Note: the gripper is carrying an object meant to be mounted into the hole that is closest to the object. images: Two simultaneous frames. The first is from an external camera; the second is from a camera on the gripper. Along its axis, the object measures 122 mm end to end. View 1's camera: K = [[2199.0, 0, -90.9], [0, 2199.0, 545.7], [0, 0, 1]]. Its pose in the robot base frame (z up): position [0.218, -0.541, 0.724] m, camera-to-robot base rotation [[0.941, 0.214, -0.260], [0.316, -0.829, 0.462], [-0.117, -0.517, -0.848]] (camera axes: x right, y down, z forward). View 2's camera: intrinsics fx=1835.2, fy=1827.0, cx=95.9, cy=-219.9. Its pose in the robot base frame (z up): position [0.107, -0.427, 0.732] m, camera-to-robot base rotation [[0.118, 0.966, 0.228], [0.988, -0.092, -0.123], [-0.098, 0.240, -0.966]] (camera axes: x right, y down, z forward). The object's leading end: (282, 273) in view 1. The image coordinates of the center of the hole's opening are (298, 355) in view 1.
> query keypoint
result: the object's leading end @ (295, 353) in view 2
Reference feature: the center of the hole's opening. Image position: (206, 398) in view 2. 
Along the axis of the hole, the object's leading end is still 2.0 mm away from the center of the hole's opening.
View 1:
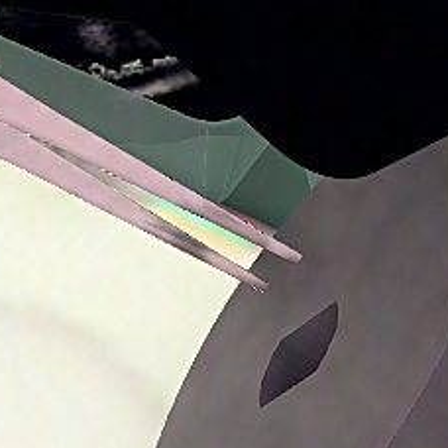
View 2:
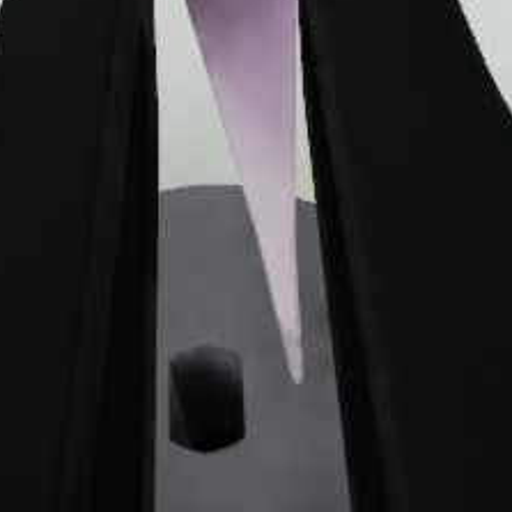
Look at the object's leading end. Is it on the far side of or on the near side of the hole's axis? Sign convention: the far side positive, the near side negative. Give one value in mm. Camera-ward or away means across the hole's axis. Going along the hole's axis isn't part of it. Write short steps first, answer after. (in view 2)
View 2: leading end at (295, 353), hole at (206, 398)
View 1: leading end at (282, 273), hole at (298, 355)
Let g be the gap along the axis, d the offset away from view 2's camera, and s the offset to the right in view 2
s ≈ 8.7 mm
In view 2 it looks 1.8 mm out along the axis: 0.43 g + 0.9 d - 0.05 s = 1.8
In view 1 it looks 4.4 mm out along the axis: 0.94 g + 0.24 d + 0.25 s = 4.4
Solving: g = 2.0 mm, d = 1.5 mm
Answer: 1.5

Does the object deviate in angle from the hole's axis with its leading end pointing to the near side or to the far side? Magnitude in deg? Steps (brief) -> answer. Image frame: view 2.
If it were straight, the object would be seen about 26° from end-on
It's seen about 30° from end-on
Its tail end leans 30 - 26 = 4° to the far side, so its leading end points to the near side
Answer: near side, 4°
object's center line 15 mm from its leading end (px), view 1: (118, 183)
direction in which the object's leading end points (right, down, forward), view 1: [0.88, 0.44, 0.19]
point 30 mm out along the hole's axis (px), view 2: (163, 229)
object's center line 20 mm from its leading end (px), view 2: (277, 227)
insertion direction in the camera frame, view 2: [0.15, 0.68, 0.72]
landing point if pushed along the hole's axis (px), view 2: (297, 363)
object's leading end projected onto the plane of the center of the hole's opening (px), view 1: (302, 286)
